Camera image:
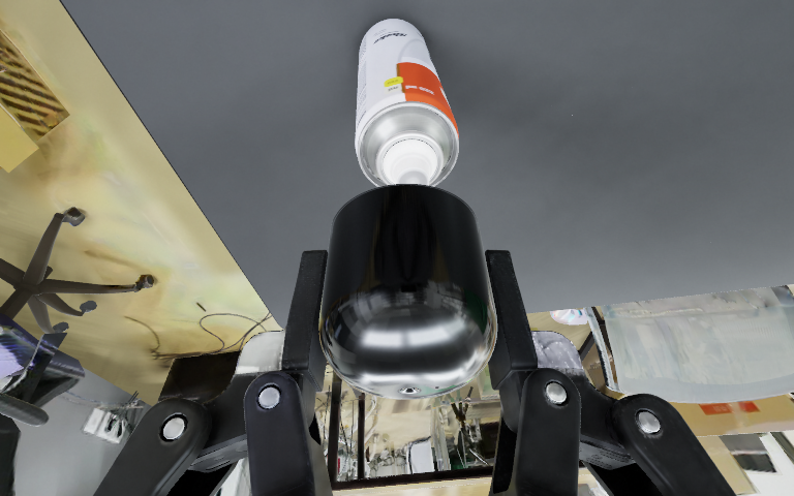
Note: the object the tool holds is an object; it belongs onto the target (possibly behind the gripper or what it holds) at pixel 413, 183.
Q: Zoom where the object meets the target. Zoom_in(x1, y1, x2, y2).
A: zoom_in(270, 100, 580, 410)
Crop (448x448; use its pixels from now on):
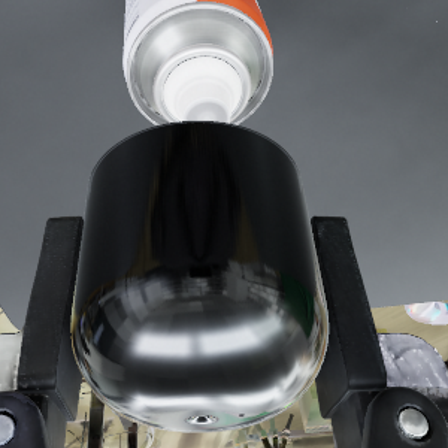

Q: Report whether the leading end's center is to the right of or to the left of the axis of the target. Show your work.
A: Leading end at [194, 199], target at [206, 119]
Gap along the axis ≈ 38.0 mm
Pushed straight on, it lands at [185, 111]
Its miss has a component of 20.4 px to the left
Scale that way ≈ 3.28 px/mm
Offset = 20.4 / 3.28 = 6.2 mm
=> left

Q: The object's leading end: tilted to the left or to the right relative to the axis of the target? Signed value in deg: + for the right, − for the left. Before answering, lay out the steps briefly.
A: Leading end at [194, 199]
50 mm back along its center line: [201, 406]
If it were straight, that would be at [216, 394]
The difference has a component of 17.4 px to the left
At about 5.43 px/mm, that's 17.4 / 5.43 = 3.2 mm
Its back end leans asin(3.2 / 50) = 4° that way, so its leading end points to the right
=> 4

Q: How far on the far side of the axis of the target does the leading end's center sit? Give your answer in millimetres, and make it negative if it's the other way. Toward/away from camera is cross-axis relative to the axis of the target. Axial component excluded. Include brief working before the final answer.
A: Leading end at [194, 199], target at [206, 119]
Gap along the axis ≈ 38.0 mm
Pushed straight on, it lands at [185, 111]
Its miss has a component of 11.3 px nearer to the camera
Scale that way ≈ 2.72 px/mm
Offset = 11.3 / 2.72 = 4.2 mm
=> -4.2

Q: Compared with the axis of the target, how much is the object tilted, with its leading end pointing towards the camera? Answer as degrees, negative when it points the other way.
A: 6

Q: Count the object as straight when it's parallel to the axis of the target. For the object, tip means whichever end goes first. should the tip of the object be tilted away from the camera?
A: yes
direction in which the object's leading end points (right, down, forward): [-0.01, -0.80, 0.60]
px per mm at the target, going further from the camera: 2.7
